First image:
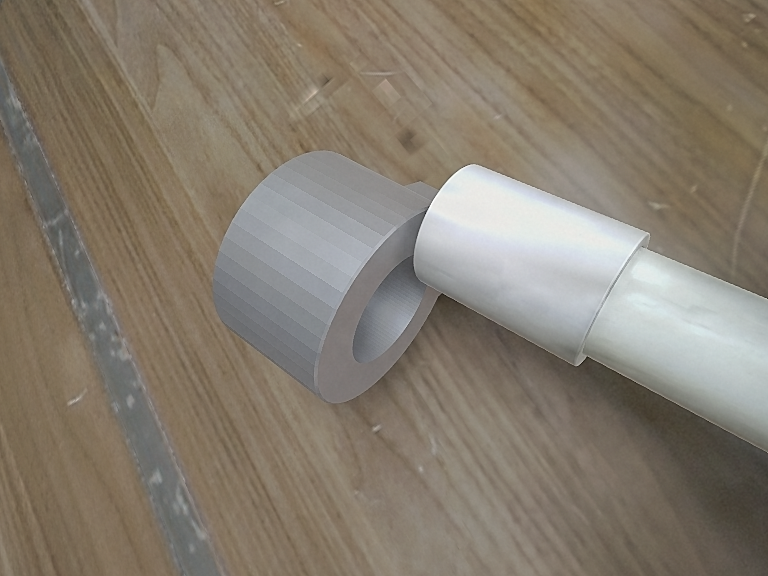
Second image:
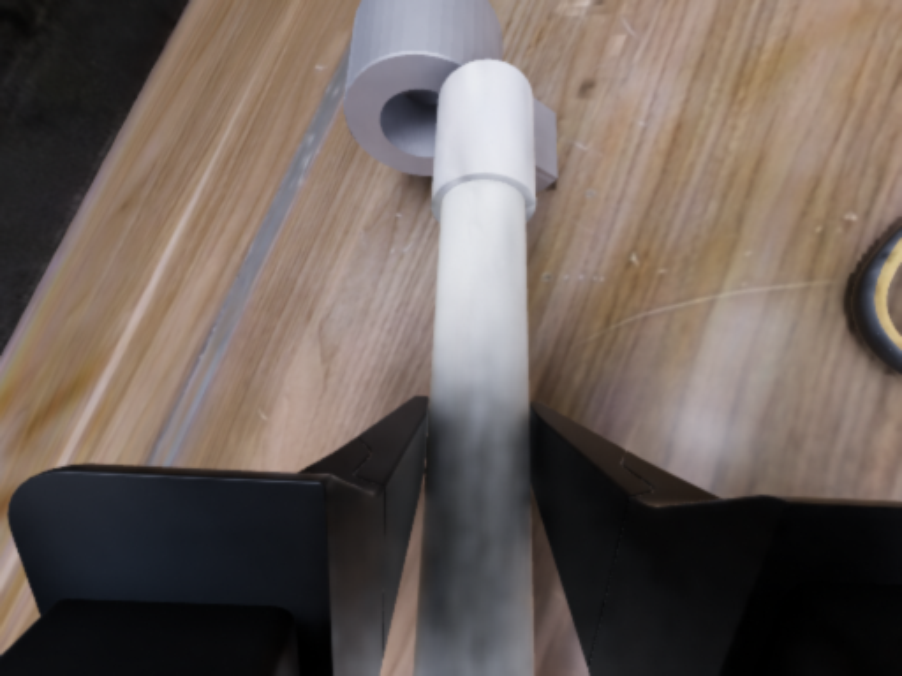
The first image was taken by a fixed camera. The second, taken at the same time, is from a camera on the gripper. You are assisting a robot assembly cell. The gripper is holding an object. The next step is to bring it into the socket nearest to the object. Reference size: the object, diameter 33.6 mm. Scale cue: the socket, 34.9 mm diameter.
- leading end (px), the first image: (451, 225)
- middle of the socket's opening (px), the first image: (393, 309)
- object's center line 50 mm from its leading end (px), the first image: (639, 314)
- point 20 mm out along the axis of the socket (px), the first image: (453, 347)
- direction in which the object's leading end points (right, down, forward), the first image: [-0.77, -0.45, 0.46]
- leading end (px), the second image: (485, 105)
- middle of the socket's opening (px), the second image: (423, 126)
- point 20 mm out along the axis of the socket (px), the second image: (421, 170)
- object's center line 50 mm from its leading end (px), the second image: (482, 225)
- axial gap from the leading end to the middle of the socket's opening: 3.8 mm
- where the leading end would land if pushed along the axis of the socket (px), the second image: (485, 96)
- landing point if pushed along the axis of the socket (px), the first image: (439, 219)

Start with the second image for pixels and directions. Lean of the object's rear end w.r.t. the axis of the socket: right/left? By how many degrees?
left, 0.4 degrees

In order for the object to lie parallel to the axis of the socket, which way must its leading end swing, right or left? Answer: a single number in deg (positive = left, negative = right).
0.4

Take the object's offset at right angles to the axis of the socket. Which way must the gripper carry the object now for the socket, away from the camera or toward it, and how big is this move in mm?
Away from the camera, 15.9 mm.

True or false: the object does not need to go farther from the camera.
False

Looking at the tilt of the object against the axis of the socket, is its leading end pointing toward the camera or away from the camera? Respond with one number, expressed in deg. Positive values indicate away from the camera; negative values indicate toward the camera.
4.2

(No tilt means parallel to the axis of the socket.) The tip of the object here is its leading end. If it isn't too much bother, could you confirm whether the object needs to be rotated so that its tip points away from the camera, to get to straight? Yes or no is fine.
No

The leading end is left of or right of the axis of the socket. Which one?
right

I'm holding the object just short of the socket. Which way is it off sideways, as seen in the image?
Right.

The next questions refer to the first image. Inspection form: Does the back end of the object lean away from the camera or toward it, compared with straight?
The back end leans 4.0° toward the camera.

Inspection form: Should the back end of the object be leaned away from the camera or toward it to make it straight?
The back end should be leaned 4.0° away from the camera.
